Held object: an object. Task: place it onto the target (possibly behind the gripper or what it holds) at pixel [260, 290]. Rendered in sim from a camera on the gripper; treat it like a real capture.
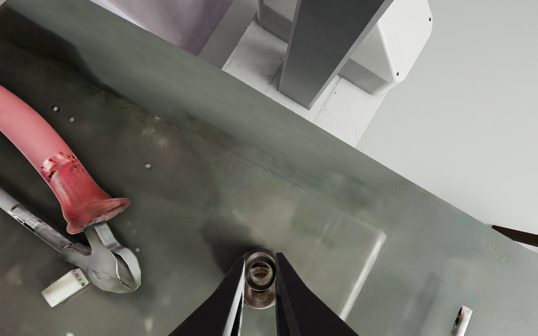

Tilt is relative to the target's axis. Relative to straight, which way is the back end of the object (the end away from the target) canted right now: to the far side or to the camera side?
Camera side
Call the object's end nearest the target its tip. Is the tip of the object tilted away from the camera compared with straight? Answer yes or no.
yes
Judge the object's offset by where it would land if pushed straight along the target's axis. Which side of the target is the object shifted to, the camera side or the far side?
The camera side, 13 mm.
